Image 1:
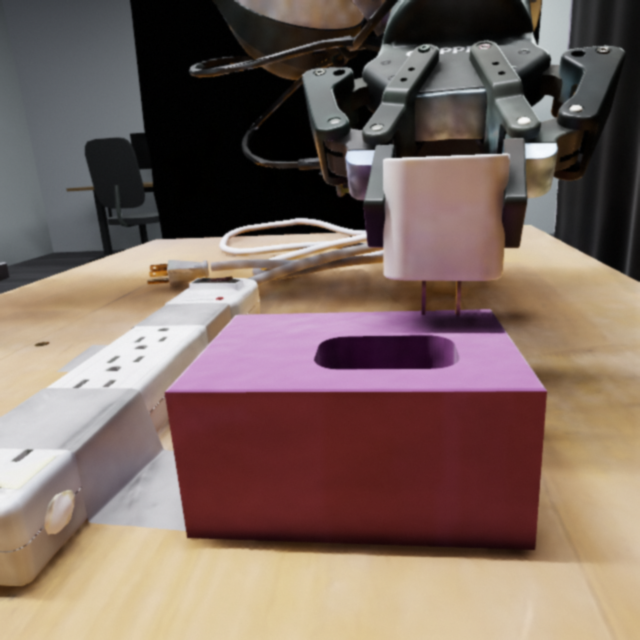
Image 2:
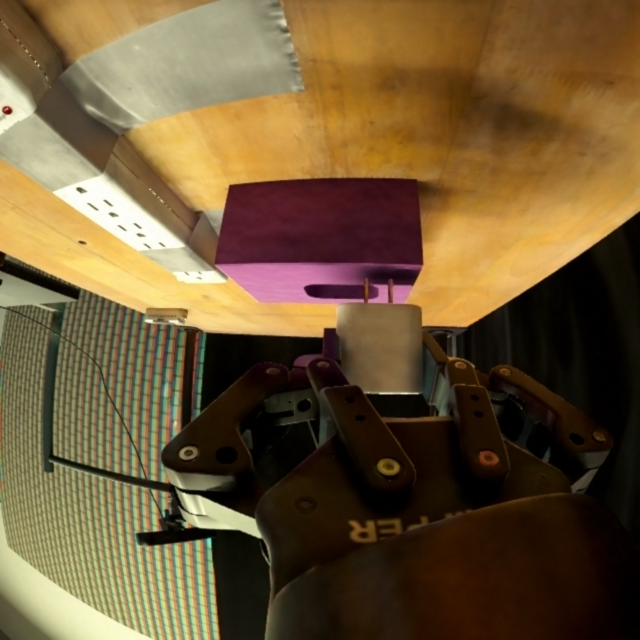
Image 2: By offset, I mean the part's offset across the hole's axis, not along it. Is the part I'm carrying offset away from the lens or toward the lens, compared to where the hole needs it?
It's offset toward the lens.
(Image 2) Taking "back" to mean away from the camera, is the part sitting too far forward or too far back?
too far forward
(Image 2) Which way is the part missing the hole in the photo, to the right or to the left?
It's missing it to the right.
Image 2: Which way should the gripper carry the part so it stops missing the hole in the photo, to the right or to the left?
It should carry it to the left.
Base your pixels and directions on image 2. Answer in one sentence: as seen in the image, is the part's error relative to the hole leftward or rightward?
Its error is rightward.
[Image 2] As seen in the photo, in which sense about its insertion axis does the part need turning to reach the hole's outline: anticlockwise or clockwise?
anticlockwise
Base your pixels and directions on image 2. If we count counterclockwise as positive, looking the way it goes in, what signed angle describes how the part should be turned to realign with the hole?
5°
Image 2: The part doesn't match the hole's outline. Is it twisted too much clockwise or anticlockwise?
clockwise
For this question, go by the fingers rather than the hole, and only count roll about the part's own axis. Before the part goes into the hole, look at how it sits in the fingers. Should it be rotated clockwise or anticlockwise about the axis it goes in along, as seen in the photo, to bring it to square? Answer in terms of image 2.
It should be rotated clockwise.
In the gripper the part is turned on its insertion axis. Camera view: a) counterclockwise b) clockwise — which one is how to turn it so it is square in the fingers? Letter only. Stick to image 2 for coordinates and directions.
b
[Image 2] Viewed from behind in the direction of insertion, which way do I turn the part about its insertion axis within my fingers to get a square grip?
Clockwise
